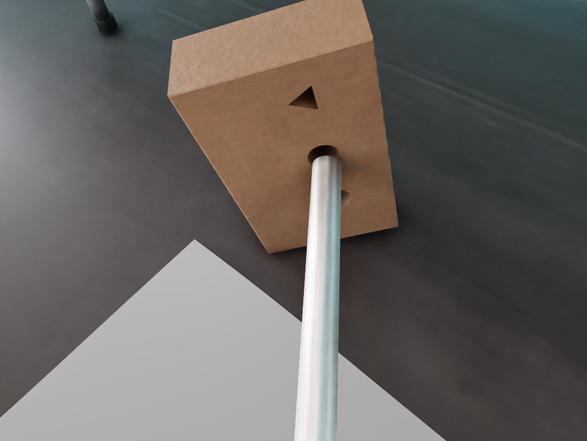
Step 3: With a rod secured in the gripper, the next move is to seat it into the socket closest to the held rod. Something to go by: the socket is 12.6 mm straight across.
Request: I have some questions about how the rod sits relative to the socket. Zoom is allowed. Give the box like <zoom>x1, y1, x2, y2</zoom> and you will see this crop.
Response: <zoom>240, 140, 370, 270</zoom>
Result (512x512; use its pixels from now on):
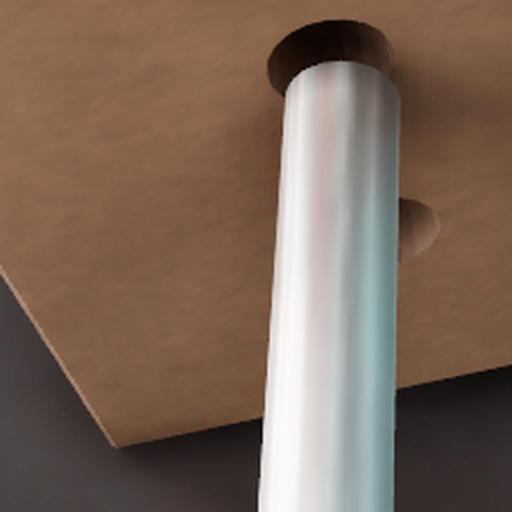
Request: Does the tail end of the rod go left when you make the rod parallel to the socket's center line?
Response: No
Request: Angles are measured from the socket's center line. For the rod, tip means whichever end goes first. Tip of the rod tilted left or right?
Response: Right
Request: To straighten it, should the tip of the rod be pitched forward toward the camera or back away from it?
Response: The tip should be pitched forward toward the camera.
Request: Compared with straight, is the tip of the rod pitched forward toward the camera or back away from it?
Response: The tip is pitched back away from the camera.
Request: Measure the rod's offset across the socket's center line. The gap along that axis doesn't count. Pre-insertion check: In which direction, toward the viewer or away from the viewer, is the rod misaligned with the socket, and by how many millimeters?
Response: Away from the viewer, 4.1 mm
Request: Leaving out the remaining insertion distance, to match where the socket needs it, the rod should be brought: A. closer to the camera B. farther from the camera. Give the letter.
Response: A
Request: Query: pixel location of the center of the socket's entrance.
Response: (330, 64)
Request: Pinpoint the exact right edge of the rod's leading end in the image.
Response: (399, 96)
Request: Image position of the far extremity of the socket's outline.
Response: (337, 105)
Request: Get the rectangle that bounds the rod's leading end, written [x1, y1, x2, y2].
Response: [285, 60, 400, 138]
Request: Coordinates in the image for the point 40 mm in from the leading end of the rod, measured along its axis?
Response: (328, 440)
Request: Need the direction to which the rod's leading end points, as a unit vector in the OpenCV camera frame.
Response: [0.07, -0.81, 0.58]
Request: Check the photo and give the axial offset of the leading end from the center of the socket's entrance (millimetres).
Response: 1.4 mm
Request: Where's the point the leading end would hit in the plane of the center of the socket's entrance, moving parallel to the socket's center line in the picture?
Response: (340, 89)
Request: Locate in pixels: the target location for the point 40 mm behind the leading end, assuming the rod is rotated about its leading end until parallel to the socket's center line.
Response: (400, 445)
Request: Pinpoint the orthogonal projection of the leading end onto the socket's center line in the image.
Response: (332, 74)
